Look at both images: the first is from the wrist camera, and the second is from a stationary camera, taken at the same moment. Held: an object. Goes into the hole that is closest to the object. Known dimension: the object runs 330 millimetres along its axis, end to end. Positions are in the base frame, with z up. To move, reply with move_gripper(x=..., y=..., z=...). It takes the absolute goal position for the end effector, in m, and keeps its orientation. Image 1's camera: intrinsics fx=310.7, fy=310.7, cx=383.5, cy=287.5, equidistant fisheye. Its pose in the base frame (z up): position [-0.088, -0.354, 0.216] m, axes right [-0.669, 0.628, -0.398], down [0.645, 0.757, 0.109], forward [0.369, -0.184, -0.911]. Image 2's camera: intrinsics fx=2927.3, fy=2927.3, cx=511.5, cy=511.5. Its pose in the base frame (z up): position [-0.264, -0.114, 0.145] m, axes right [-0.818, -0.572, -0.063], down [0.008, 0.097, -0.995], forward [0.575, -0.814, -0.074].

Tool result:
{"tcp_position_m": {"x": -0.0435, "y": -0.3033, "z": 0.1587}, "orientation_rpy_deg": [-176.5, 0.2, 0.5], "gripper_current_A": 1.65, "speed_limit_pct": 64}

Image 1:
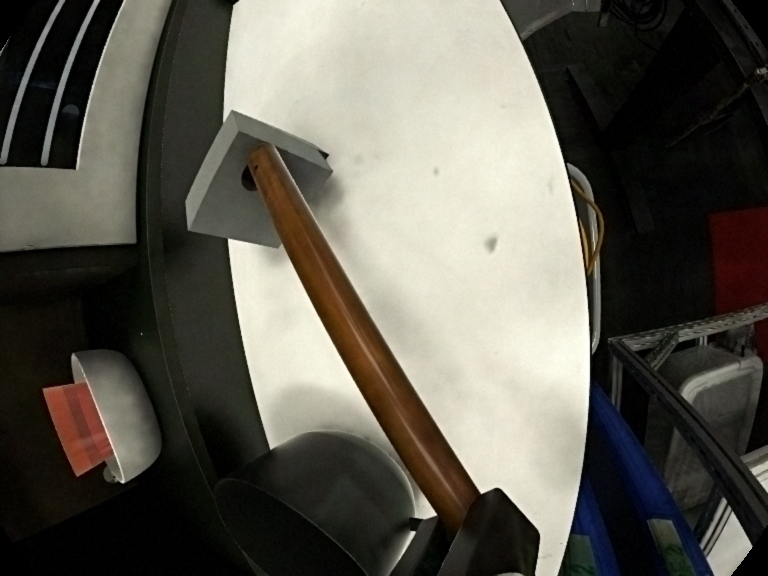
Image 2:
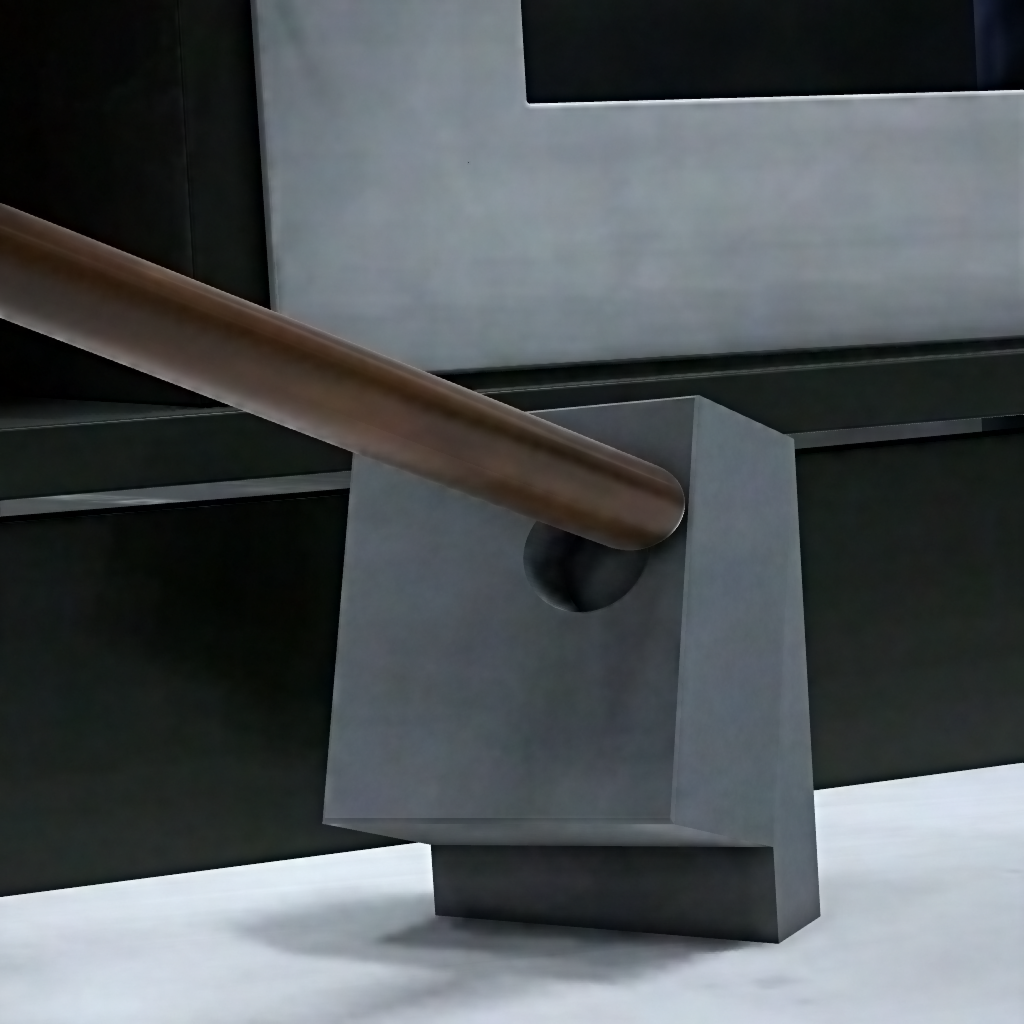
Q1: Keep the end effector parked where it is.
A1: move_gripper(x=-0.0435, y=-0.3033, z=0.1587)
